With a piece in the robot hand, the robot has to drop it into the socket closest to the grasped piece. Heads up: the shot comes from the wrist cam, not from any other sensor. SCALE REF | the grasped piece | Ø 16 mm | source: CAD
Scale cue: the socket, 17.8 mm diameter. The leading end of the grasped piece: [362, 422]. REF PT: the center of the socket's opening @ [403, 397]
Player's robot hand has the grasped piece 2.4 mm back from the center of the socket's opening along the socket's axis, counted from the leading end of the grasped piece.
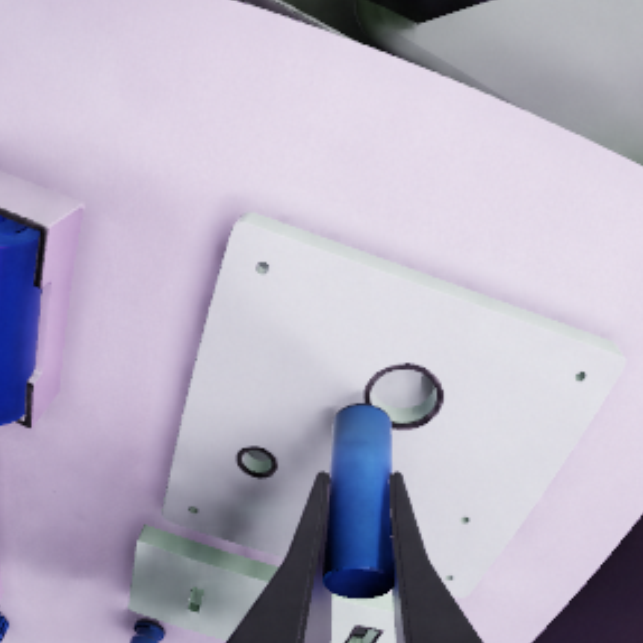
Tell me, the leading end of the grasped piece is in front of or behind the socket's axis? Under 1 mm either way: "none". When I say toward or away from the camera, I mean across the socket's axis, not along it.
behind
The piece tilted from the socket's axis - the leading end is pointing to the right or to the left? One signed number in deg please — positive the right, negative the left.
0
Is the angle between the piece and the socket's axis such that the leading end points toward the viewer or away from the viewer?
toward
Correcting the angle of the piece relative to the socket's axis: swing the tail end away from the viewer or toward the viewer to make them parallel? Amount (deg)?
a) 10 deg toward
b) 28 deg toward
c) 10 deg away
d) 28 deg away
a
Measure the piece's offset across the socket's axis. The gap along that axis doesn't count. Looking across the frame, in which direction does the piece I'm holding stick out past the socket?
To the left.
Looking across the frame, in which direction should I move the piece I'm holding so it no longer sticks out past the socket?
To the right.
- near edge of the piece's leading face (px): [361, 401]
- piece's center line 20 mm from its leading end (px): [360, 480]
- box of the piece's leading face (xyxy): [333, 402, 391, 441]
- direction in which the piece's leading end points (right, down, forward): [-0.04, -0.55, 0.84]
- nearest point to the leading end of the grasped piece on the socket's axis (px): [404, 402]
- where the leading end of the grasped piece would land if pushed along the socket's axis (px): [362, 417]
